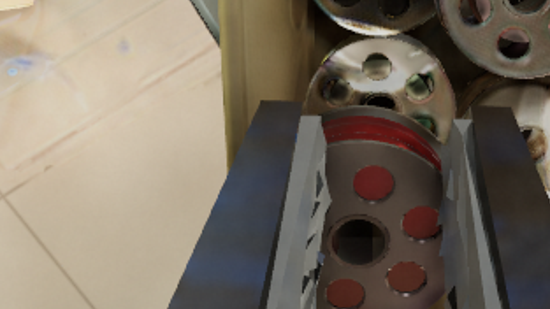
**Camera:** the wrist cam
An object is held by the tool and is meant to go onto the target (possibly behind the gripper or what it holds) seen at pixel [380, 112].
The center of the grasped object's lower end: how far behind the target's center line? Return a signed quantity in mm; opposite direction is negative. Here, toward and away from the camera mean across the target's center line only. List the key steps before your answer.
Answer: Leading end at [361, 193], target at [380, 112]
Gap along the axis ≈ 20.9 mm
Pushed straight on, it lands at [365, 144]
Its miss has a component of 32.2 px away from the viewer
Scale that way ≈ 5.64 px/mm
Offset = 32.2 / 5.64 = 5.7 mm
=> 5.7

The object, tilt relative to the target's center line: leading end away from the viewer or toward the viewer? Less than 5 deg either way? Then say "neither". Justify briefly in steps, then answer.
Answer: If it were straight, the object would be seen about 23° from end-on
It's seen about 31° from end-on
Its back end leans 31 - 23 = 8° away from the viewer, so its leading end points toward the viewer
=> Toward

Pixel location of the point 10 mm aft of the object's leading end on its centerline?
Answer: [358, 236]

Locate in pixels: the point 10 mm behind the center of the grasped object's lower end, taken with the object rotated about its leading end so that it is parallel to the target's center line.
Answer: [358, 226]
